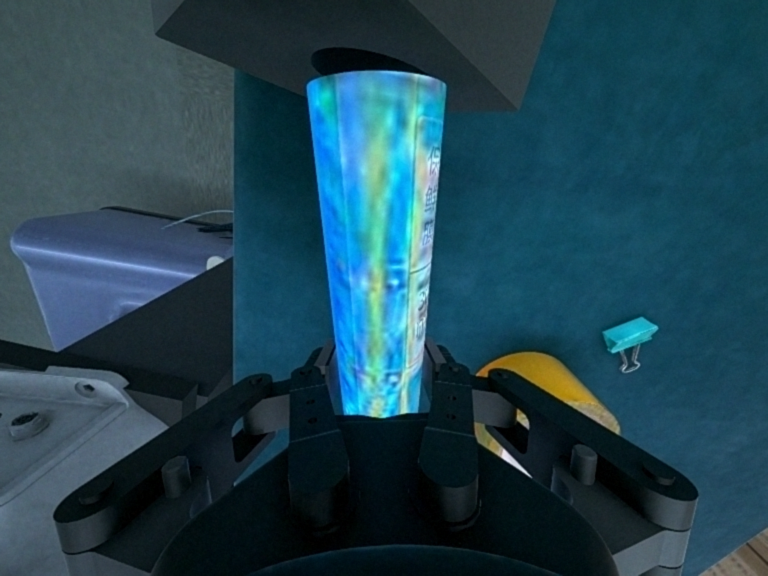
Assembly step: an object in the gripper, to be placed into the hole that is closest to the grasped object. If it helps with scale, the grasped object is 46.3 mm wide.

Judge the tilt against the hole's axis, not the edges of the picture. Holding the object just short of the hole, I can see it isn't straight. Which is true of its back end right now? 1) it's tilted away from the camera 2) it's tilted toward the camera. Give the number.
1
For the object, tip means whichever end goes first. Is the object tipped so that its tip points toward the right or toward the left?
Its tip points toward the left.
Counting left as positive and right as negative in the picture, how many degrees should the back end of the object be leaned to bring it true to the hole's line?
12°
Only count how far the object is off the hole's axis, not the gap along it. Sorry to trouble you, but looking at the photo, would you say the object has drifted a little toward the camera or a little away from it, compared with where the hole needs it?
toward
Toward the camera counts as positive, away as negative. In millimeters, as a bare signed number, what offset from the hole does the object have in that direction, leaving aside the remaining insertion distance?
9
